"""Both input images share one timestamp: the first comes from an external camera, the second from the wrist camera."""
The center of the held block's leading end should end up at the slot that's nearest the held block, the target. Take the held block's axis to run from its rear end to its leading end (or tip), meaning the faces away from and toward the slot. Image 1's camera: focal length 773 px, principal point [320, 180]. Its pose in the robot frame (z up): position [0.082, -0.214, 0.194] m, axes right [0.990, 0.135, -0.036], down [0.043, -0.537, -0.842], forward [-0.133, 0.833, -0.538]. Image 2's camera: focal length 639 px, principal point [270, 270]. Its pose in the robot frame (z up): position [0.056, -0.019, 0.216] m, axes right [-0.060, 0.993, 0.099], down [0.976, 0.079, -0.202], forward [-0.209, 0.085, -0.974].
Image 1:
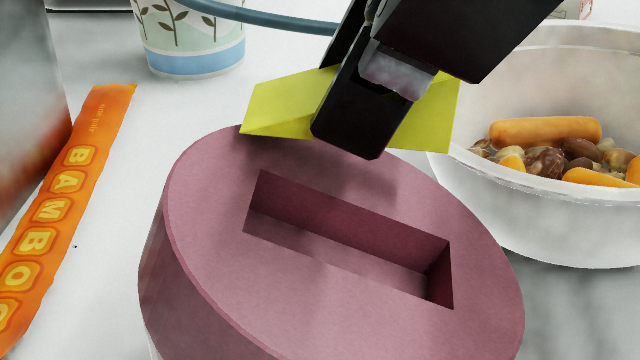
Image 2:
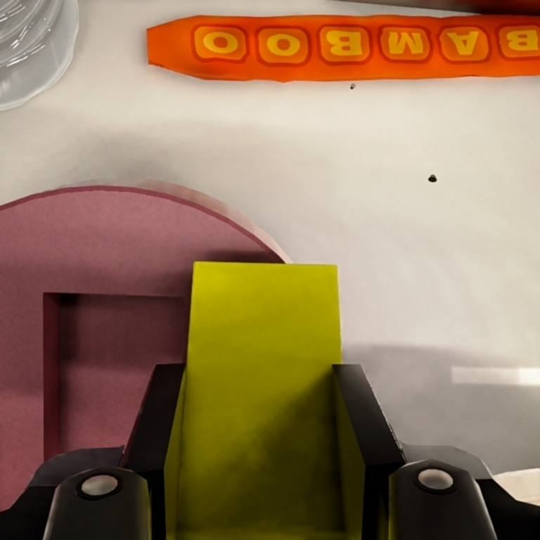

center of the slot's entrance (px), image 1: [353, 236]
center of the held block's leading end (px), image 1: [346, 118]
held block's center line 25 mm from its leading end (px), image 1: [352, 42]
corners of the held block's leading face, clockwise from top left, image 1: [255, 85], [444, 103], [448, 154], [238, 133]
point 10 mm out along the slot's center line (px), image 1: [367, 210]
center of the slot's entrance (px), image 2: [112, 424]
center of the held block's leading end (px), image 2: [261, 411]
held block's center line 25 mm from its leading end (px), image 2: [268, 429]
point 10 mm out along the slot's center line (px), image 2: [103, 445]
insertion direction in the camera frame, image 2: [-0.07, -0.20, 0.98]
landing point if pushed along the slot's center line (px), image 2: [257, 381]
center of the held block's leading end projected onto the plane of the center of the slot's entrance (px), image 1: [325, 160]
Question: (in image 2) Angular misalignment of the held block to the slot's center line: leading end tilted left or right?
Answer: right
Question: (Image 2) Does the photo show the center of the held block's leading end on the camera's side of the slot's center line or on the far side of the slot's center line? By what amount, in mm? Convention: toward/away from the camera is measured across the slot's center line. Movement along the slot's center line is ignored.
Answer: camera's side, 15 mm
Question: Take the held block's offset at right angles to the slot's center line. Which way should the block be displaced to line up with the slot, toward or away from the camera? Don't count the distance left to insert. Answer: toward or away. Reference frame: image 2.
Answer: away
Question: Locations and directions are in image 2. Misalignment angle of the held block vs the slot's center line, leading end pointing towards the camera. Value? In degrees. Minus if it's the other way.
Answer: -17.6
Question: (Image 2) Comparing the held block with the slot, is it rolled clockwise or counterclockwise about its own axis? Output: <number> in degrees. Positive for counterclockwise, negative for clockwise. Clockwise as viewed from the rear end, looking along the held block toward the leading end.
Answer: +0.8
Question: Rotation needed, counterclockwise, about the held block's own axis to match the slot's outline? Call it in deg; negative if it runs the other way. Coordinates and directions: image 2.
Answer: -0.8
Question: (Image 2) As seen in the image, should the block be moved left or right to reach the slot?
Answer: Left
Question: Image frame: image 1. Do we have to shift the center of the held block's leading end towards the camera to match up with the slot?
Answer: yes
